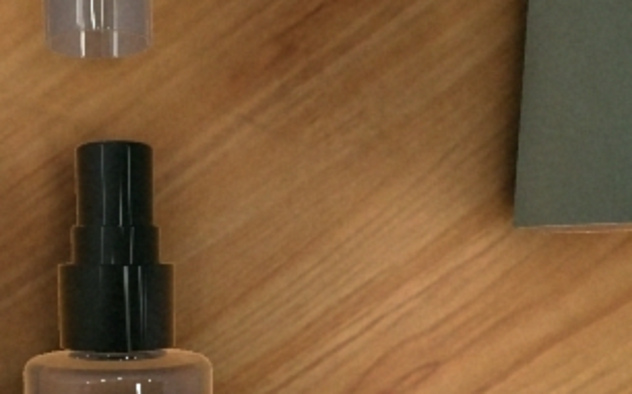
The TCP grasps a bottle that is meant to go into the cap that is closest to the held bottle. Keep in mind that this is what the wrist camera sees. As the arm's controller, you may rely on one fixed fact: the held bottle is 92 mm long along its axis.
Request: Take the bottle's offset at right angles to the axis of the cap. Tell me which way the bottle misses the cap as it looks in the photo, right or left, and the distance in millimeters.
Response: Right, 2 millimeters

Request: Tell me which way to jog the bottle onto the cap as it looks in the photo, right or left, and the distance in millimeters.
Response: Left, 2 millimeters

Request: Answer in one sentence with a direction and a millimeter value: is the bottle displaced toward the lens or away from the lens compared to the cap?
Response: It is displaced 3 mm away from the lens.
